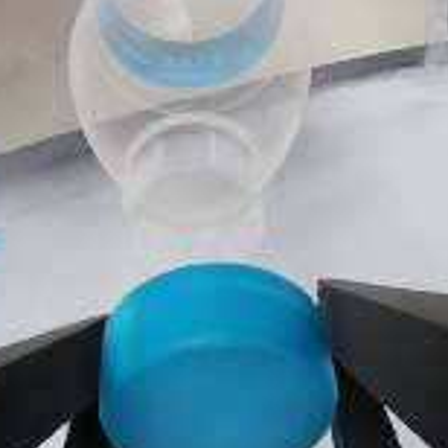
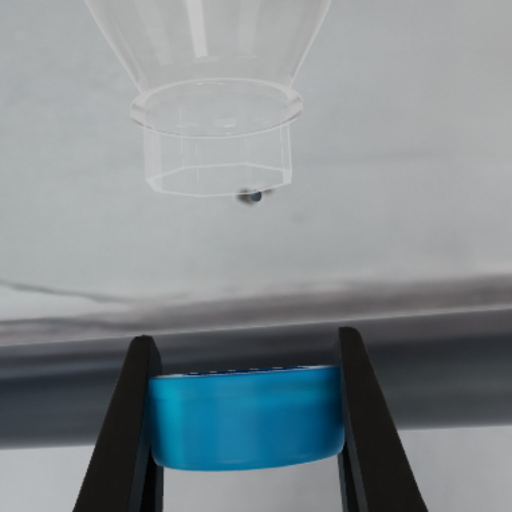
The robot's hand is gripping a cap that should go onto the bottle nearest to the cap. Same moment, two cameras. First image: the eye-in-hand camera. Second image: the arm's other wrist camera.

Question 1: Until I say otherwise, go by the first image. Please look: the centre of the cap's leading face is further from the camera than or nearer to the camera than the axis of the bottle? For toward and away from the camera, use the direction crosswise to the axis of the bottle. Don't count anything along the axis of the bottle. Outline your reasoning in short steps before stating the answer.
The first image: leading end at (214, 345), bottle at (195, 221)
The second image: leading end at (244, 371), bottle at (220, 181)
Let g be the gap along the axis, d the offset away from the first image's camera, and s the offset to the right in the first image
s ≈ 2.2 mm
In the first image it looks 18.1 mm out along the axis: 0.61 g + 0.79 d - 0.01 s = 18.1
In the second image it looks 32.2 mm out along the axis: 0.98 g + 0.22 d + 0.01 s = 32.2
Solving: g = 33.5 mm, d = -2.9 mm
Final answer: nearer
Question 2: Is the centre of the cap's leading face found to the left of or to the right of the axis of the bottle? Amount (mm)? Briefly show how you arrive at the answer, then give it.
Leading end at (214, 345), bottle at (195, 221)
Gap along the axis ≈ 33.7 mm
Pushed straight on, it lands at (206, 208)
Its miss has a component of 11.8 px to the right
Scale that way ≈ 5.47 px/mm
Offset = 11.8 / 5.47 = 2.2 mm
Final answer: 2.2 mm right
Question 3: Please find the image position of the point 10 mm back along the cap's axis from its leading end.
(218, 399)
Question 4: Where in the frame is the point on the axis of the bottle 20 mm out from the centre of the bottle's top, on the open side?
(198, 296)
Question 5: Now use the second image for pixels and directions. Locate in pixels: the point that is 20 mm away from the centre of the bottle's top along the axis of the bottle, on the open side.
(226, 292)
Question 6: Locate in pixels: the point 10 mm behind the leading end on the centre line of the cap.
(247, 431)
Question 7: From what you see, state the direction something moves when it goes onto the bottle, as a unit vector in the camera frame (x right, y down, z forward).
[-0.06, -0.99, 0.12]
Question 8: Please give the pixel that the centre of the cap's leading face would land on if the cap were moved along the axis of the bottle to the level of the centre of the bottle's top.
(233, 177)
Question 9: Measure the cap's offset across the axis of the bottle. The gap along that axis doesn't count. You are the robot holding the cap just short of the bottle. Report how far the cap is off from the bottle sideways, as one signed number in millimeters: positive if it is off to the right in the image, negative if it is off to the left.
+2.3 mm
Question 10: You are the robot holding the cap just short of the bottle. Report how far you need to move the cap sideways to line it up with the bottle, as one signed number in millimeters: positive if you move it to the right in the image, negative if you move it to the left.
-2.3 mm
